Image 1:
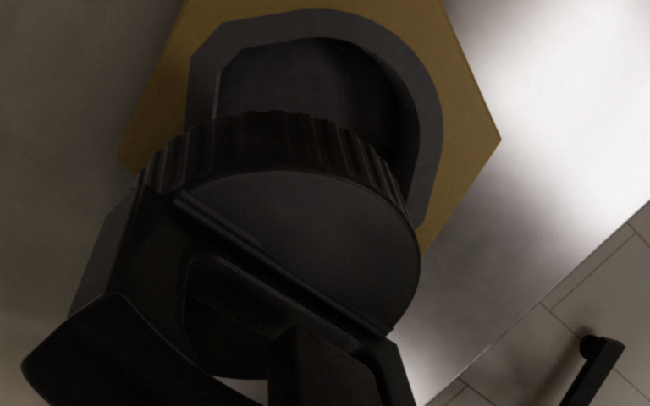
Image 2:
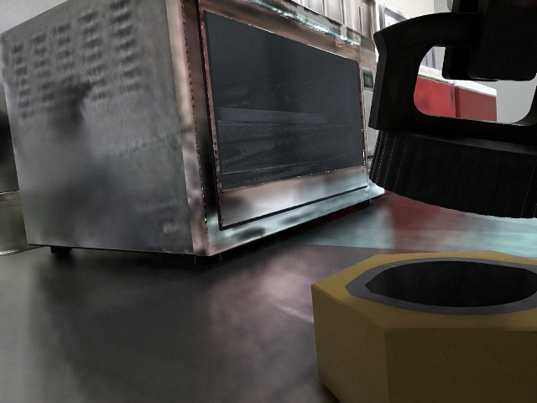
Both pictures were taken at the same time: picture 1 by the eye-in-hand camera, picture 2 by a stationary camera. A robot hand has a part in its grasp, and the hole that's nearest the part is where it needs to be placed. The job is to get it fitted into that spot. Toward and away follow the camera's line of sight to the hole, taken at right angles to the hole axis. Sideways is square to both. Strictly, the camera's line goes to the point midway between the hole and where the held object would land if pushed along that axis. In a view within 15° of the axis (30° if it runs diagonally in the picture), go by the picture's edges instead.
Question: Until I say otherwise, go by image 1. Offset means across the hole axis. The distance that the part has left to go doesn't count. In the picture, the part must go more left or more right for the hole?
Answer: More right

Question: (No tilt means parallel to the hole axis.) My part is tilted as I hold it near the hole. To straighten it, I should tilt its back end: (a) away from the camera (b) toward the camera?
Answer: b

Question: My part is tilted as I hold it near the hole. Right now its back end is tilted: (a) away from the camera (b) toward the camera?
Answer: a

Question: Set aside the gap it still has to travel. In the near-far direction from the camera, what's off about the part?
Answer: It's too far from the camera.

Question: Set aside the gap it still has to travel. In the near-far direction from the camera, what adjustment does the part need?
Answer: Move it nearer the camera.

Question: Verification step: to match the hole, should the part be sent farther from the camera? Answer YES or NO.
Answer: NO
